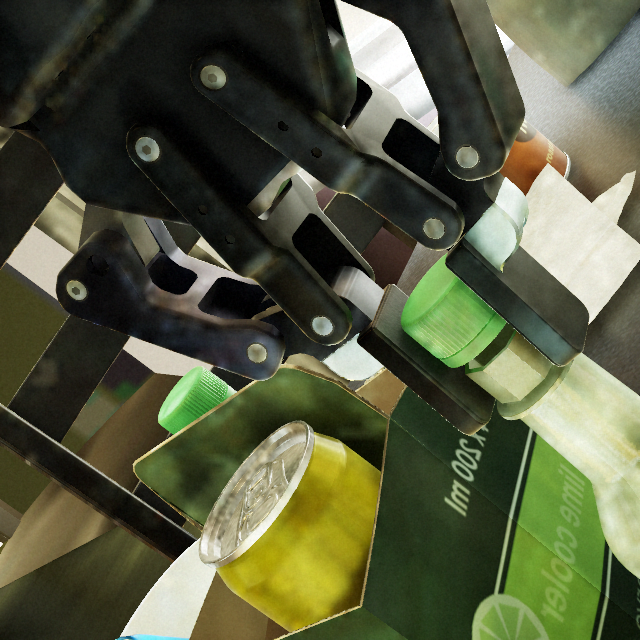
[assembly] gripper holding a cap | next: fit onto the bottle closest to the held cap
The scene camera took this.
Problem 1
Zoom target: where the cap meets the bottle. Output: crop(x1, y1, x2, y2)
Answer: crop(400, 260, 570, 430)
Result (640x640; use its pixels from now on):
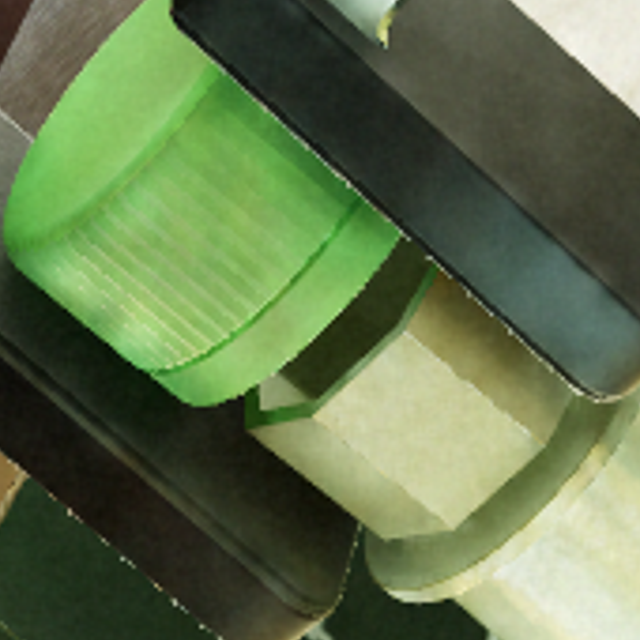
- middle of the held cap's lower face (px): [314, 242]
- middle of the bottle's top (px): [350, 297]
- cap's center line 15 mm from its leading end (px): [137, 97]
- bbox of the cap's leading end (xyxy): [176, 79, 457, 407]
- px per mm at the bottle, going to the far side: 5.8
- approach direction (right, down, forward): [0.76, 0.59, 0.27]
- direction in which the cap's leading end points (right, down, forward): [0.76, 0.60, 0.23]
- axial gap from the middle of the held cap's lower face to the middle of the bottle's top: 4 mm
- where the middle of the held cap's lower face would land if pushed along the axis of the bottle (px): [356, 276]
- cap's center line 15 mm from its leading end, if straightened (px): [139, 99]

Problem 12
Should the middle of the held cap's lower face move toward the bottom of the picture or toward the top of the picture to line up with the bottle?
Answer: down

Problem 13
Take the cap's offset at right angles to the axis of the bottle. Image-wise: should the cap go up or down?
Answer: Down

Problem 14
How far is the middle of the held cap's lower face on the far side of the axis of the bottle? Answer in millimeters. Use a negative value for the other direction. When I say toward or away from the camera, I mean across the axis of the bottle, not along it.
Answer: 2

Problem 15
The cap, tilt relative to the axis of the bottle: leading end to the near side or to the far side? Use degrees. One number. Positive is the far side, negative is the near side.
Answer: -2.5

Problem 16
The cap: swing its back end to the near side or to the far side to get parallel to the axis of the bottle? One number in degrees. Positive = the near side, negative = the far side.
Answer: 2.5
